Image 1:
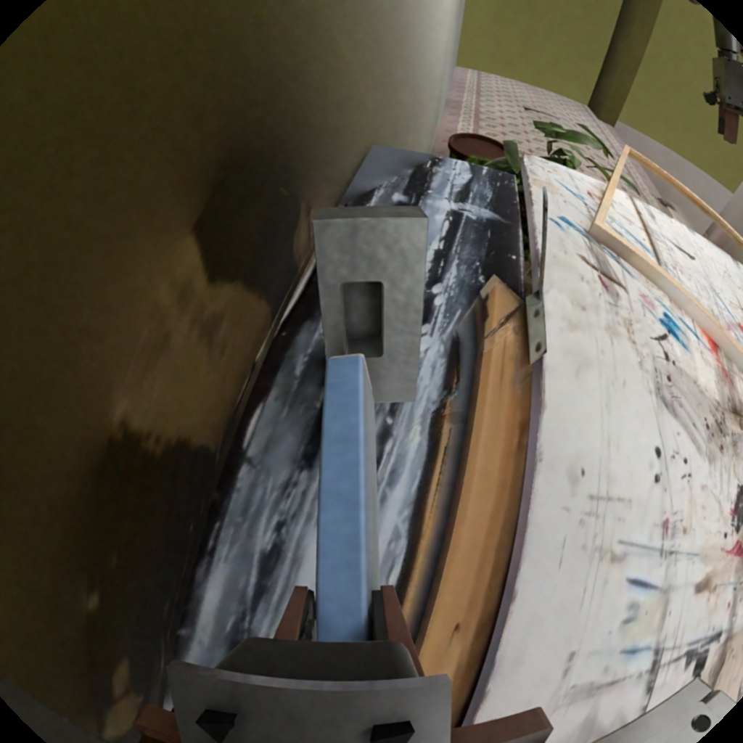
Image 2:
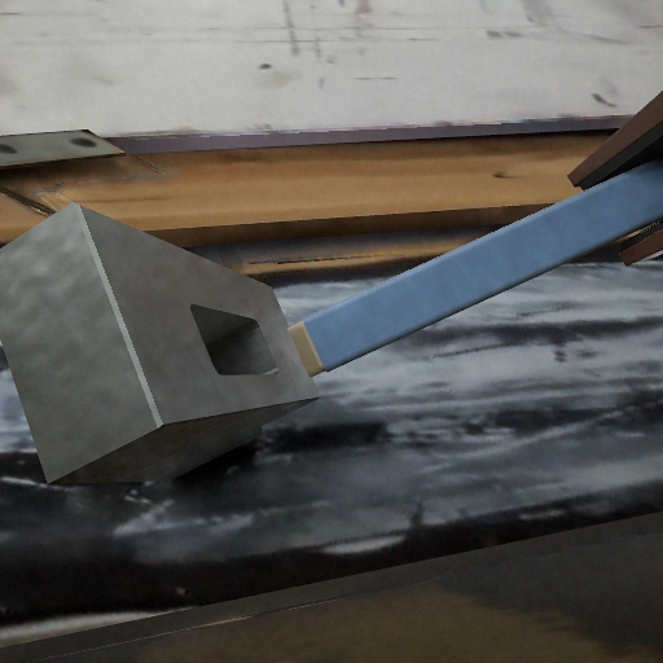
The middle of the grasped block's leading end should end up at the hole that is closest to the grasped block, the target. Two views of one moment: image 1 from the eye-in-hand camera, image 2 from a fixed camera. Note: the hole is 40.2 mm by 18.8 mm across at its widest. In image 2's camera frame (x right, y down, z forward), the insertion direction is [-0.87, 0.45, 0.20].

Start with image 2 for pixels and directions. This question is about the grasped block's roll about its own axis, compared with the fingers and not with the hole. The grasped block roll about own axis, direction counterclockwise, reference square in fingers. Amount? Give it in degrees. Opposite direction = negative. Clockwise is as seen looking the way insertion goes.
9
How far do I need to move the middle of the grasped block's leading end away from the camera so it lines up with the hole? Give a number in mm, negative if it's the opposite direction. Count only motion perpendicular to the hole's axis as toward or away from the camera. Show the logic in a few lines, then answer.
Image 2: leading end at (301, 354), hole at (240, 343)
Image 1: leading end at (351, 374), hole at (363, 322)
Let g be the gap along the axis, d the offset away from image 2's camera, and s the offset downward in image 2
s ≈ 10.9 mm
In image 2 it looks 14.9 mm out along the axis: 0.93 g + 0.36 d - 0.02 s = 14.9
In image 1 it looks 24.7 mm out along the axis: 0.51 g + 0.84 d + 0.2 s = 24.7
Solving: g = 7.7 mm, d = 22.1 mm
Answer: -22.1
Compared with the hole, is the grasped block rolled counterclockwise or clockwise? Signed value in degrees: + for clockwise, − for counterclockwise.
-7
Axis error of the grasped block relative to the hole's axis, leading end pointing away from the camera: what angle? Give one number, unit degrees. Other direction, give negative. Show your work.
If it were straight, the grasped block would be seen about 74° from end-on
It's seen about 87° from end-on
Its tail end leans 87 - 74 = 13° farther from the camera, so its leading end points closer to the camera
Answer: -13
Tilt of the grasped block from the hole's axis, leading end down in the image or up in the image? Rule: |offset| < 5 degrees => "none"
none
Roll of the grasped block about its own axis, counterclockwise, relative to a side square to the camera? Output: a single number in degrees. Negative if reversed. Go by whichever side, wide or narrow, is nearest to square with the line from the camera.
-2
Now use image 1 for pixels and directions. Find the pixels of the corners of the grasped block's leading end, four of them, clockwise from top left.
(328, 354), (362, 350), (372, 391), (342, 393)
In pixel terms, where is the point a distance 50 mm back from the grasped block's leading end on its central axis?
(351, 473)
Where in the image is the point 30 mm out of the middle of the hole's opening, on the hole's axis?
(363, 361)
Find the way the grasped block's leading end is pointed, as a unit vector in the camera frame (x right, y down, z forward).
[-0.02, -0.79, 0.61]
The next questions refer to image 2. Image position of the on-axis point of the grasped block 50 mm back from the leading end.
(446, 288)
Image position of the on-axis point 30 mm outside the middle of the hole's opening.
(337, 292)
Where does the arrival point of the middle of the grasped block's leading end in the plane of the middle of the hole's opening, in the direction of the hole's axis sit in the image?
(280, 364)
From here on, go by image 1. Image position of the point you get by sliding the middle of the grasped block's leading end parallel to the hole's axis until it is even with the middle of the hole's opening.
(352, 364)
